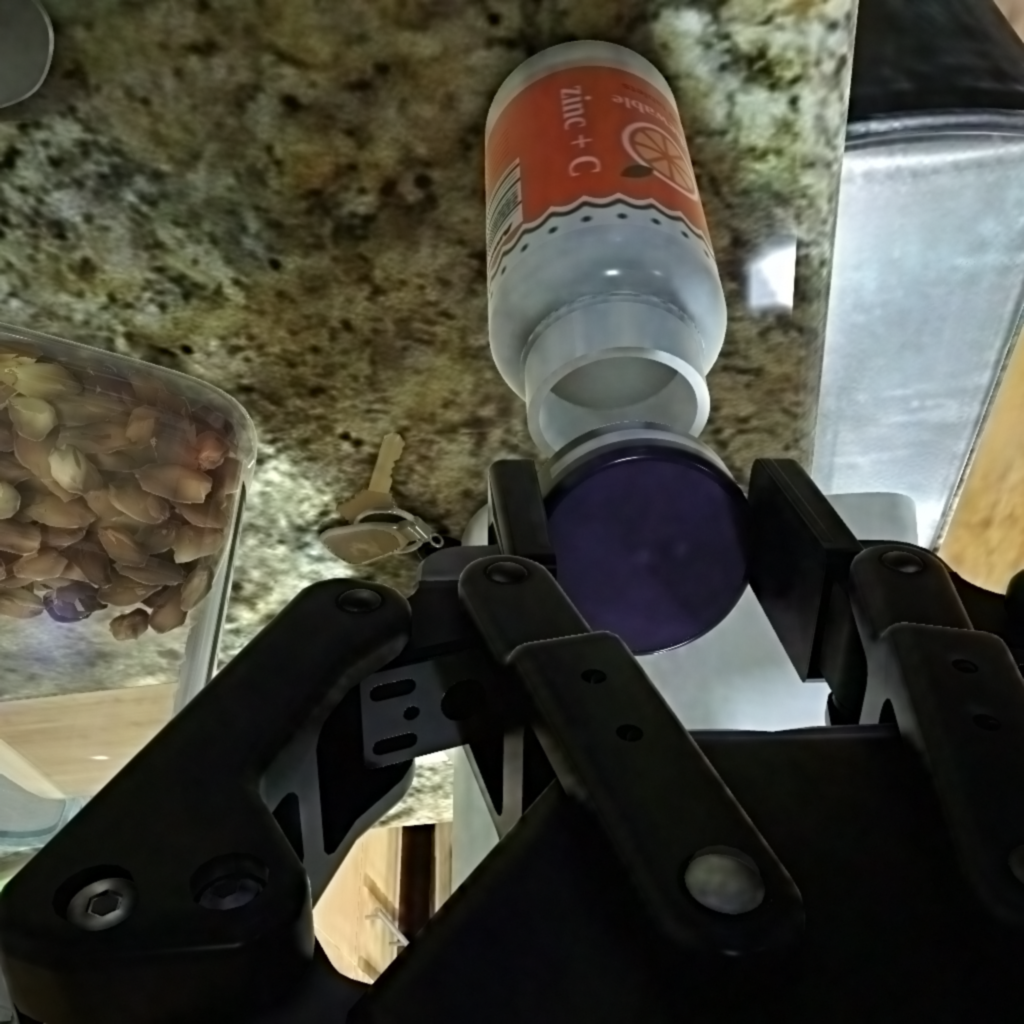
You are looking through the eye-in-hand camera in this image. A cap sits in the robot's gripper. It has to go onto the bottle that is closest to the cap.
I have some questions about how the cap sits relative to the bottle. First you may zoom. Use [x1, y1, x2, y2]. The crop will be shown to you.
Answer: [400, 250, 820, 670]
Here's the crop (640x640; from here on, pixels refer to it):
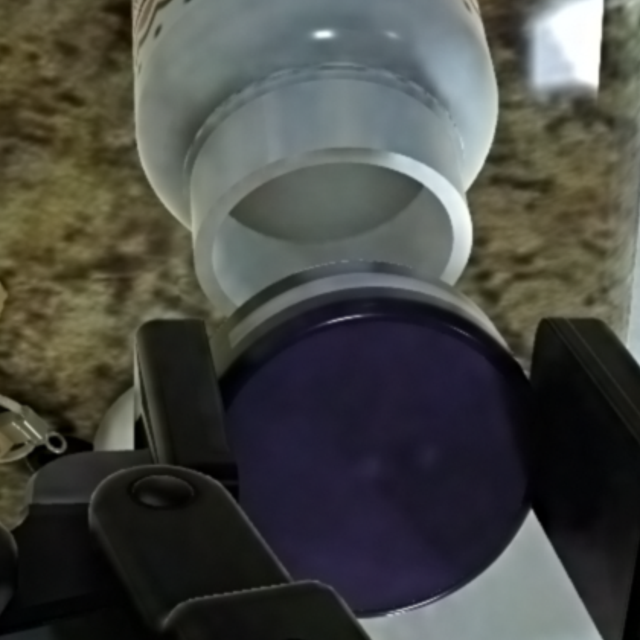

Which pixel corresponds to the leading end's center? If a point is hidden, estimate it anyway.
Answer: [350, 417]

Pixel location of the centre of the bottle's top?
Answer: [332, 252]

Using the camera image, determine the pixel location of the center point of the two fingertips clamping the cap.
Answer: [361, 390]

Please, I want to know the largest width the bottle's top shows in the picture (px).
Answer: 280 px

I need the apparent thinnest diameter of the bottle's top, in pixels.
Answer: 191 px

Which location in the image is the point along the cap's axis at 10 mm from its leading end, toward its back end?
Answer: [363, 453]

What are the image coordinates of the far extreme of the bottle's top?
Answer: [344, 342]

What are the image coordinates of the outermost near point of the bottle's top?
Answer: [319, 148]

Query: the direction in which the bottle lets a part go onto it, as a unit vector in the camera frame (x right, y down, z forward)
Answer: [-0.03, -0.78, 0.63]

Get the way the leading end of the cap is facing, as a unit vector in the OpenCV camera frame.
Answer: [-0.04, -0.40, 0.92]

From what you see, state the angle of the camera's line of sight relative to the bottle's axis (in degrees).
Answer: 46.2 degrees

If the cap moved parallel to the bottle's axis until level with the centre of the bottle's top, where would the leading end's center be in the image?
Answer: [330, 263]

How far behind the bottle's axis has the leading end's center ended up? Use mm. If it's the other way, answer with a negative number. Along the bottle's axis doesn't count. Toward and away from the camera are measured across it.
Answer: 1.9

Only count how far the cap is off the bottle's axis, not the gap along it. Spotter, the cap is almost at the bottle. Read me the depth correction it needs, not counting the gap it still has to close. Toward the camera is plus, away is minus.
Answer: +1.9 mm

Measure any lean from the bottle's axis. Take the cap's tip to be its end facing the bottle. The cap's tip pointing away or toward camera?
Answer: away

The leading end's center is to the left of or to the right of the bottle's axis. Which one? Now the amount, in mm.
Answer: Left, 0.4 mm
